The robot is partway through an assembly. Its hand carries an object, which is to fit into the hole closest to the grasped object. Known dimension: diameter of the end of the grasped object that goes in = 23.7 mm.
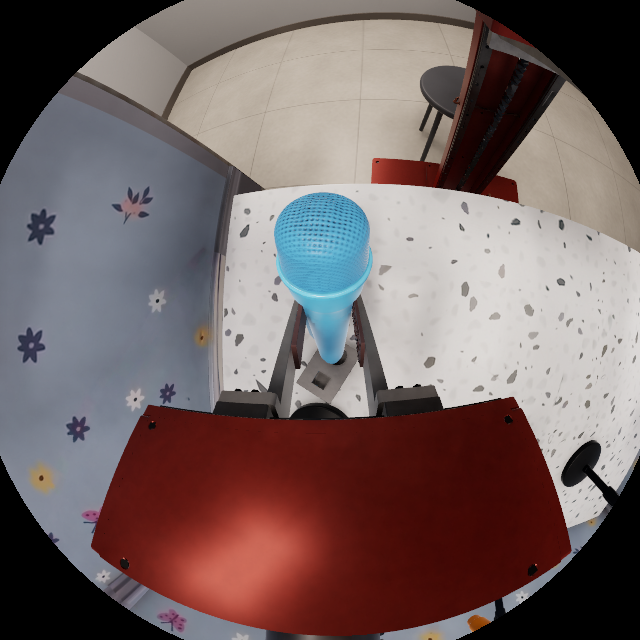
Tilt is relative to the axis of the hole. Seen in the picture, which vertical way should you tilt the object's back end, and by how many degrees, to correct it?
Down, 11°

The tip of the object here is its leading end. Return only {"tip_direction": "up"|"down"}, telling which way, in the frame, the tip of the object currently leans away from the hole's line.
{"tip_direction": "down"}

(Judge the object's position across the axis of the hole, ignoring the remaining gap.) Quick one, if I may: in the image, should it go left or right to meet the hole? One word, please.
right

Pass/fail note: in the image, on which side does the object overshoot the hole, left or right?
Left
